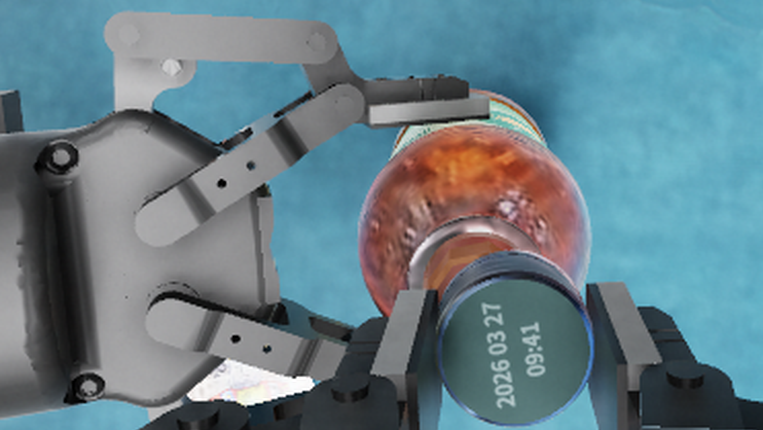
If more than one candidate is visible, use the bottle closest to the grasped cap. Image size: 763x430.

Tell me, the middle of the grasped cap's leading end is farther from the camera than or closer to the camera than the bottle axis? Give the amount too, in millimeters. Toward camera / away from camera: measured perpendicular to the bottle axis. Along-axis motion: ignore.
closer, 2.6 mm
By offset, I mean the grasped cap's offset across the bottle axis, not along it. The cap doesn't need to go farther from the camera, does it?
Yes, it does.
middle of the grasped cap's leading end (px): (511, 323)
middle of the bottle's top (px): (479, 304)
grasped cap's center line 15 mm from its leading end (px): (515, 351)
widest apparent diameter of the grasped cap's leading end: 149 px
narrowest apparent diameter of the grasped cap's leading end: 144 px
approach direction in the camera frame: [-0.04, -0.13, 0.99]
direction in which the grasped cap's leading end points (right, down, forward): [-0.04, -0.10, 0.99]
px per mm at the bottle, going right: 4.6
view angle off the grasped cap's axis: 19 deg
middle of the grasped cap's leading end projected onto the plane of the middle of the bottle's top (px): (506, 289)
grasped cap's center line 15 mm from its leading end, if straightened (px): (515, 352)
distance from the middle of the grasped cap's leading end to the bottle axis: 6.7 mm
